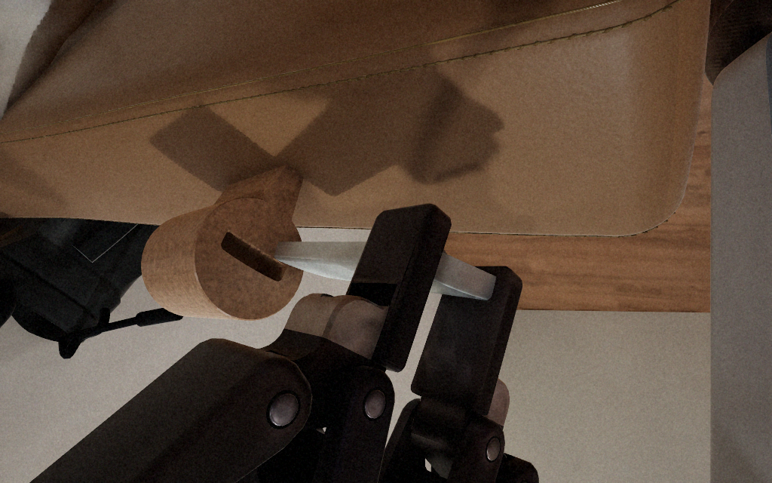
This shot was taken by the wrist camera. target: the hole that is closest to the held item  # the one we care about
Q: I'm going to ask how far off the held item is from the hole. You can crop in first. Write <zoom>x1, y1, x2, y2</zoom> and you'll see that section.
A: <zoom>180, 23, 640, 483</zoom>
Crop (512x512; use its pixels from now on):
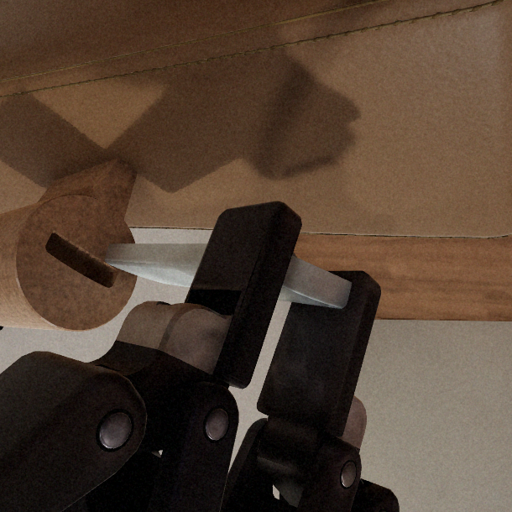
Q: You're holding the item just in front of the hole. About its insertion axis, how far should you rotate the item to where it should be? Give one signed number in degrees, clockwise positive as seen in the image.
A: +10°
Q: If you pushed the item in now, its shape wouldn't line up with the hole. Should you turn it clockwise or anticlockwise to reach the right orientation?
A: Turn it clockwise.
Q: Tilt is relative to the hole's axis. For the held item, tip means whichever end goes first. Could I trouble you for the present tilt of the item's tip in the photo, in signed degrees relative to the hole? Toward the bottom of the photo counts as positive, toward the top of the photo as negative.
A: -4°
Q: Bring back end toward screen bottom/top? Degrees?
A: Toward screen top, 4°
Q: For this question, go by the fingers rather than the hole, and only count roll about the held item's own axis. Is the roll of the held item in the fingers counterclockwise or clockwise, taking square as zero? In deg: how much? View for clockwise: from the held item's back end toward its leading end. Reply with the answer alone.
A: counterclockwise, 10 degrees
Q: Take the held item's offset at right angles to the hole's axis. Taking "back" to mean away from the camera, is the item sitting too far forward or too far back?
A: too far back
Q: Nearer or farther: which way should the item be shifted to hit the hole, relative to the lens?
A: Nearer
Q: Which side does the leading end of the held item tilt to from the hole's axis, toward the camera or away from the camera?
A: away
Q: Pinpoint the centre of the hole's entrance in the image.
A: [83, 261]
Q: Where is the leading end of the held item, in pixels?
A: [140, 266]
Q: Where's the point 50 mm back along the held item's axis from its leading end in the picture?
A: [212, 272]
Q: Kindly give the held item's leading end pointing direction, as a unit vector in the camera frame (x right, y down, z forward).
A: [-0.57, 0.00, 0.82]
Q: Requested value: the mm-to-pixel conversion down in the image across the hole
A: 2.8
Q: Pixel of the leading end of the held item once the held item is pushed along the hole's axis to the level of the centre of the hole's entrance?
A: [131, 266]
